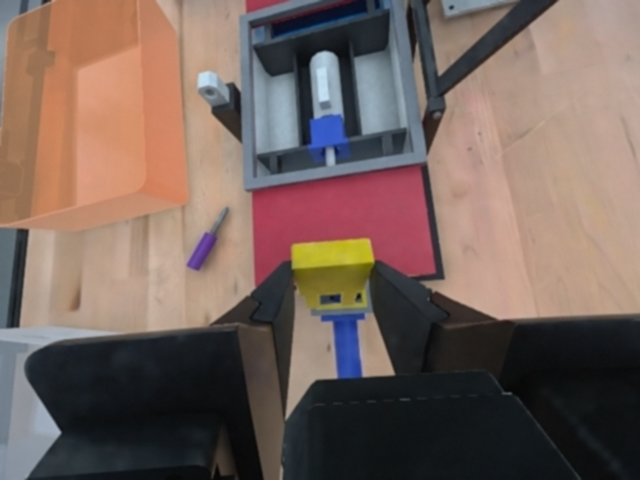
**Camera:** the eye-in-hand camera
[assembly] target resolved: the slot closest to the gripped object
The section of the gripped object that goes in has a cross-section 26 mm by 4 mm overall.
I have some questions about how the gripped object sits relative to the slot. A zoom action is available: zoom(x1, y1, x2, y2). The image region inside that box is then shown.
zoom(230, 230, 420, 420)
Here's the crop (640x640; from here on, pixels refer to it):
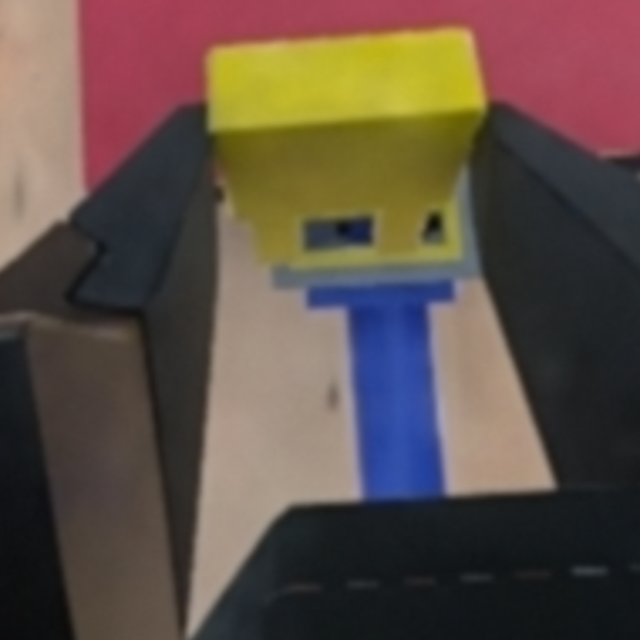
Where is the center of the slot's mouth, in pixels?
(371, 232)
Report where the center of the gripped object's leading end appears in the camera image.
(336, 254)
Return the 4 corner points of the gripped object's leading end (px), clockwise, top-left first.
(262, 253), (407, 240), (410, 255), (263, 268)
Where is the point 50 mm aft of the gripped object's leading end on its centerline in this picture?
(342, 120)
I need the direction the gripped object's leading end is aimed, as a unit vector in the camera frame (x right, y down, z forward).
[0.02, 0.53, 0.85]
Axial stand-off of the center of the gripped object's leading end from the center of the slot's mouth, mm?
Unclear when looking along the axis: roughly 15 to 34 mm. A side view would help.
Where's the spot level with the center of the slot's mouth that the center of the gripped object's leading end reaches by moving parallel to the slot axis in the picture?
(361, 242)
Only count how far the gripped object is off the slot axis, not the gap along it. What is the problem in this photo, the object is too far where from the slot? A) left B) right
A
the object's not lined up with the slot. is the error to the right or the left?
to the left
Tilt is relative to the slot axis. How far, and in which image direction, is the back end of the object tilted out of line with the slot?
10° to the right
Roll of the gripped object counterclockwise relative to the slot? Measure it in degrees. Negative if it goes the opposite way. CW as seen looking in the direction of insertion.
3
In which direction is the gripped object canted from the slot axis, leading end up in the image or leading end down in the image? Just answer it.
down
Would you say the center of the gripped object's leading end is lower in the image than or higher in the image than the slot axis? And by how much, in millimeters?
lower, 1.9 mm
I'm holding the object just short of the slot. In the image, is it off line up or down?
down
